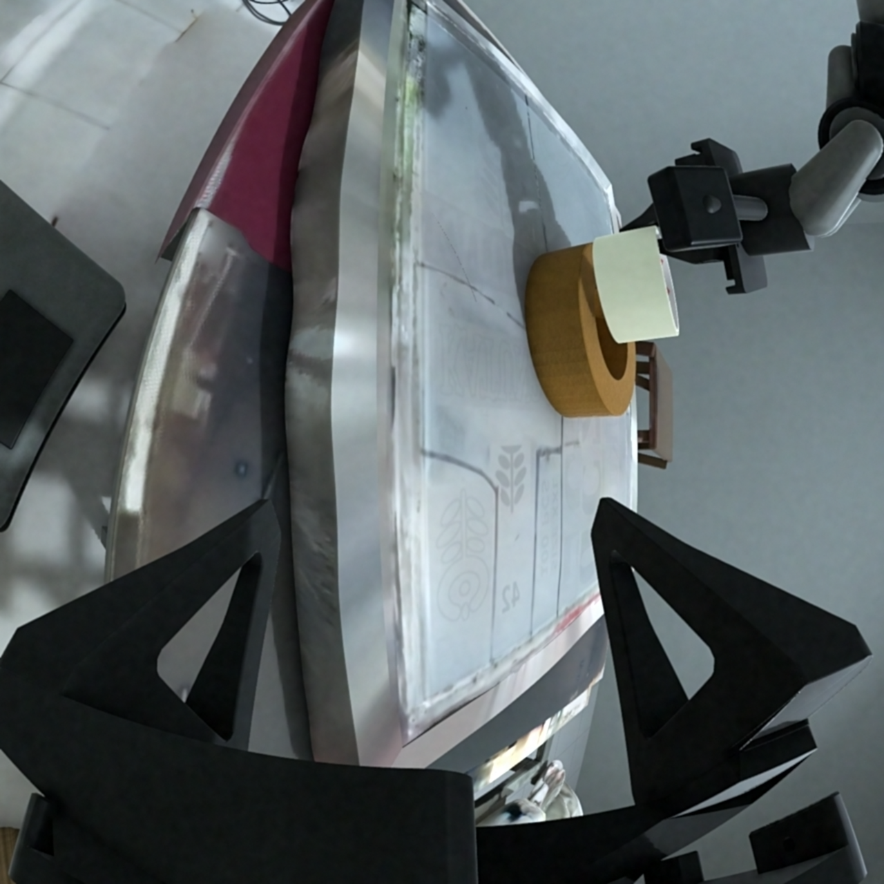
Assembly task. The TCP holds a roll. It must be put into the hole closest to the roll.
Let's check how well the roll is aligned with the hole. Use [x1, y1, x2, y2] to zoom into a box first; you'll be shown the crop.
[400, 140, 740, 480]
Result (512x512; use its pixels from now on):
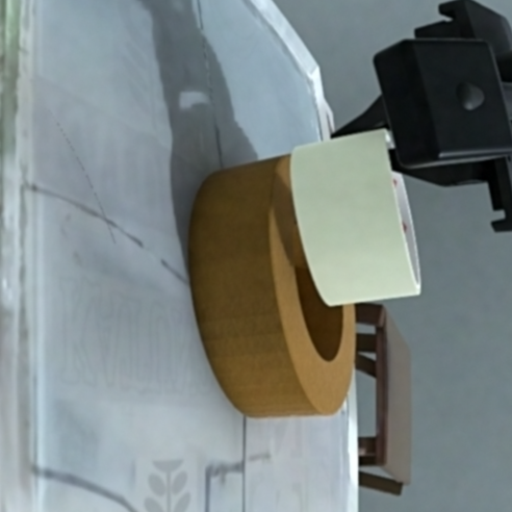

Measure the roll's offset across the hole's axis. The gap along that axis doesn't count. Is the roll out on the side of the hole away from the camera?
No
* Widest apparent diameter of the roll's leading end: 163 px
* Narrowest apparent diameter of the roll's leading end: 32 px
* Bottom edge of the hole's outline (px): (332, 360)

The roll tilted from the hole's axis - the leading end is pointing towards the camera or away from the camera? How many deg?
Towards, 4°
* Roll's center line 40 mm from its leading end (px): (389, 213)
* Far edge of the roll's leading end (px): (330, 226)
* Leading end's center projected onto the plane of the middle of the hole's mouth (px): (302, 228)
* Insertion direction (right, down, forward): [-0.77, 0.02, 0.64]
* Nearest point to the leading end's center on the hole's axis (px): (333, 281)
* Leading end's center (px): (316, 225)
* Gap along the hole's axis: 7.6 mm
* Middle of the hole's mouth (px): (320, 283)
